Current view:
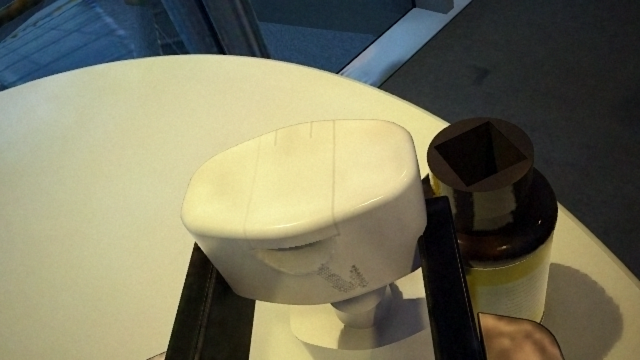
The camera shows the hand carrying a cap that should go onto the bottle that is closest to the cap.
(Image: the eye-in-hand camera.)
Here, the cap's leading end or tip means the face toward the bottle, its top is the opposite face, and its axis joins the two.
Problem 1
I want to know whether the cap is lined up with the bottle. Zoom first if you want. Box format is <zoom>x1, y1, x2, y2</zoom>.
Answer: <zoom>190, 80, 470, 360</zoom>
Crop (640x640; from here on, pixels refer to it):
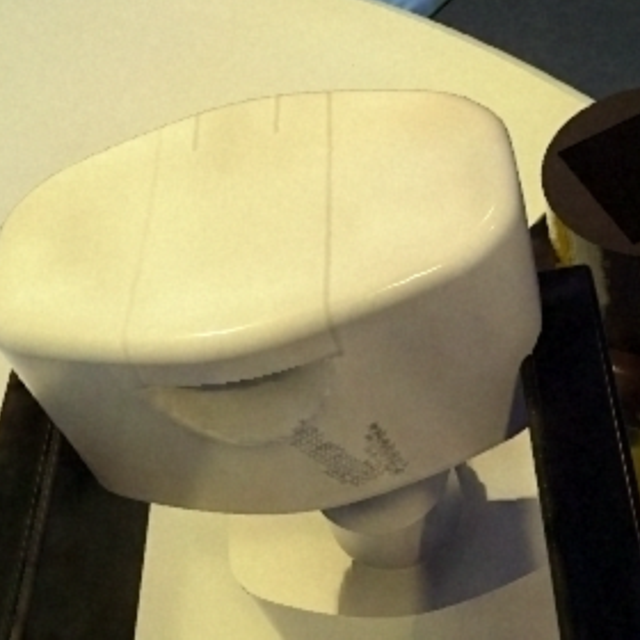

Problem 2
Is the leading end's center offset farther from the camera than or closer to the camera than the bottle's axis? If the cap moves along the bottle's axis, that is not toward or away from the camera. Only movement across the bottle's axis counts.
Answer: closer

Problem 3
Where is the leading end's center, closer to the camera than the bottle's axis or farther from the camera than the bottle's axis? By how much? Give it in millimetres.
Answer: 9.7 mm closer

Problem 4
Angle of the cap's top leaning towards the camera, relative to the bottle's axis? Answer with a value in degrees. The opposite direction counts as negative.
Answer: -4

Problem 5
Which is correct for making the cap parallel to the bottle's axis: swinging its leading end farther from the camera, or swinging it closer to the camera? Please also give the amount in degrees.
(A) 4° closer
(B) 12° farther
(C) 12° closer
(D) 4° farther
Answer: D

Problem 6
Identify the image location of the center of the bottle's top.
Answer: (377, 466)

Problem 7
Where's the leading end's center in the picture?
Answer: (309, 376)

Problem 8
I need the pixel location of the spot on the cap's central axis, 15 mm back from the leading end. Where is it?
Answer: (263, 272)

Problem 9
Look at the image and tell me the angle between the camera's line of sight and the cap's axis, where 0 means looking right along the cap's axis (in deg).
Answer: 41

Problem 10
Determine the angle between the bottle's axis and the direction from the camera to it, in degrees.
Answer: 32

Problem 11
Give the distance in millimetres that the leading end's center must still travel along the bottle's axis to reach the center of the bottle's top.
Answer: 35.5 mm

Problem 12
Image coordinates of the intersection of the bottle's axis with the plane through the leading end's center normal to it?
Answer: (303, 295)

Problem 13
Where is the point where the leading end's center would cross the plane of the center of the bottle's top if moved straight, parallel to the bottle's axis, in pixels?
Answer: (386, 540)
